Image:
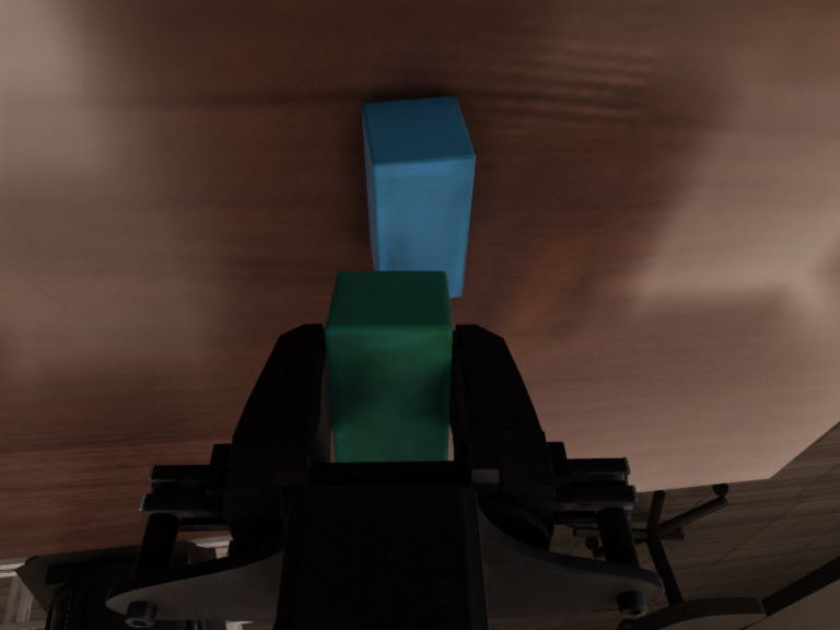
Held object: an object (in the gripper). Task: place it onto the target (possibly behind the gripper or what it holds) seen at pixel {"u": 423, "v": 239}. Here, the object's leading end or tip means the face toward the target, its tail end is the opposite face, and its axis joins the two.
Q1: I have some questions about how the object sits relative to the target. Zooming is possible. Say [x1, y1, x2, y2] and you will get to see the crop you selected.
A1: [120, 0, 630, 510]
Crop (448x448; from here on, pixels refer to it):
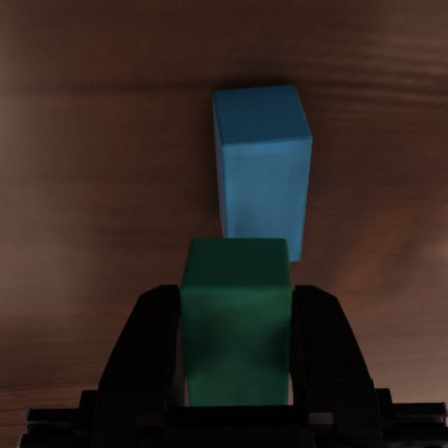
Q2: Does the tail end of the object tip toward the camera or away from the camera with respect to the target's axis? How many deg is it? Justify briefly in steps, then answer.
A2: If it were straight, the object would be seen about 56° from end-on
It's seen about 35° from end-on
Its tail end leans 56 - 35 = 21° toward the camera, so its leading end points away from the camera
So: toward, 21°
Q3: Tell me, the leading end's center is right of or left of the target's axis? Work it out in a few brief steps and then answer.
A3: Leading end at (240, 320), target at (266, 210)
Gap along the axis ≈ 34.8 mm
Pushed straight on, it lands at (226, 240)
Its miss has a component of 44.6 px left
Scale that way ≈ 2.84 px/mm
Offset = 44.6 / 2.84 = 15.7 mm
So: left
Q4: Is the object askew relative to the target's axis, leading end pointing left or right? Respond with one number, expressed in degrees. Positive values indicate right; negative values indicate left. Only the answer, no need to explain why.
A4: 6
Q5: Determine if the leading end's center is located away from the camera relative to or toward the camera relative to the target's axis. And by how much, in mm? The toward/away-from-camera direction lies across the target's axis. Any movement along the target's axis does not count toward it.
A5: away, 11.1 mm
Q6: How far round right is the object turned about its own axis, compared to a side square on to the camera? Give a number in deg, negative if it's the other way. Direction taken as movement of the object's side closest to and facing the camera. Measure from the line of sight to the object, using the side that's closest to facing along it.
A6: -3
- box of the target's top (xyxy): [220, 136, 314, 270]
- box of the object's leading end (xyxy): [189, 236, 287, 391]
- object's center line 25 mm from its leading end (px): (238, 370)
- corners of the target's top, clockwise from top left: (220, 145), (314, 136), (301, 261), (227, 270)
